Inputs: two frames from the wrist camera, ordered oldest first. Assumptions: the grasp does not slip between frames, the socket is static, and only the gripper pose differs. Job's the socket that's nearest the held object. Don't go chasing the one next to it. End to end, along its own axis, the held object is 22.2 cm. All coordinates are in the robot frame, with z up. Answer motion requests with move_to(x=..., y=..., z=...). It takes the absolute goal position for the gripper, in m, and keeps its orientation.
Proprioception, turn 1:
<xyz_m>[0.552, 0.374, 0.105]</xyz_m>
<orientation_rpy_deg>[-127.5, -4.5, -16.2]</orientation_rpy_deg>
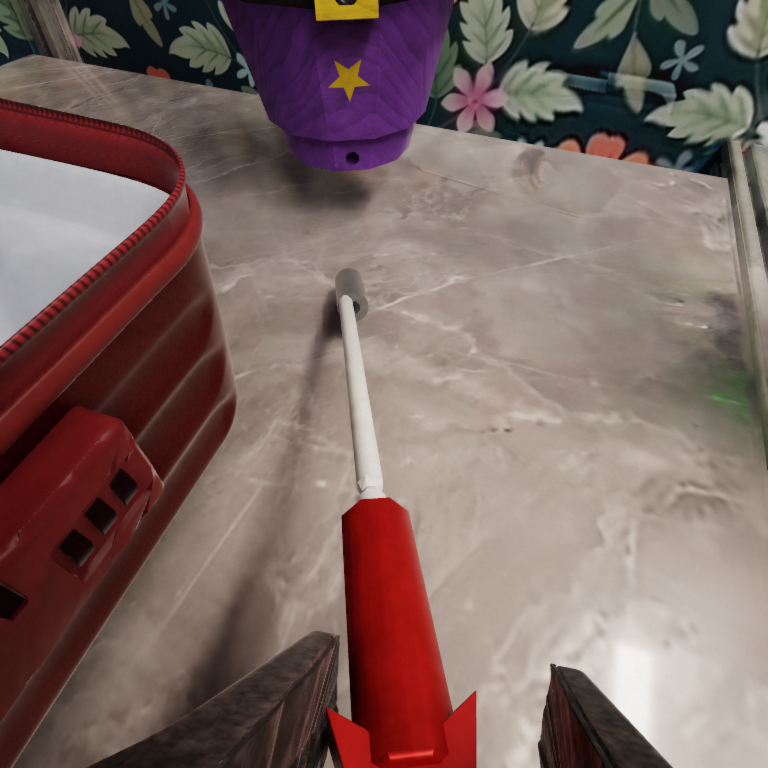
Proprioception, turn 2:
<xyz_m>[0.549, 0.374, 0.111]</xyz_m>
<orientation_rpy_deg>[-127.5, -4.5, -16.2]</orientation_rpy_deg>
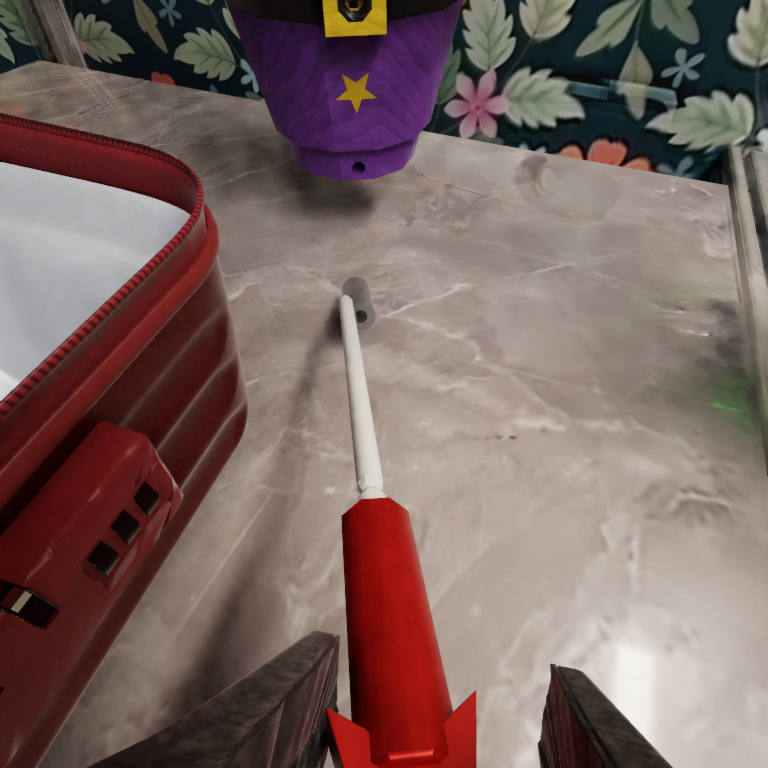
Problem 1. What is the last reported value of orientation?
[-127.5, -4.5, -16.2]
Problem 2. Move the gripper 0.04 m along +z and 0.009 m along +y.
move_to(x=0.549, y=0.383, z=0.151)
